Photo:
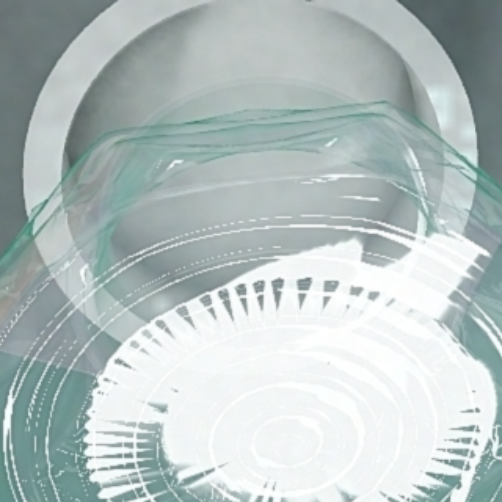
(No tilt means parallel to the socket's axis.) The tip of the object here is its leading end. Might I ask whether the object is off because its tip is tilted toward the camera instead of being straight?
Yes

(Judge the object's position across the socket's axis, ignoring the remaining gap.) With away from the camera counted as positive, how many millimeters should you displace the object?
-4.1 mm

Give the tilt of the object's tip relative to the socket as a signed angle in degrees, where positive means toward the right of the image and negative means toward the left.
+5°

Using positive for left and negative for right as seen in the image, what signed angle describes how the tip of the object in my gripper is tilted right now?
-5°
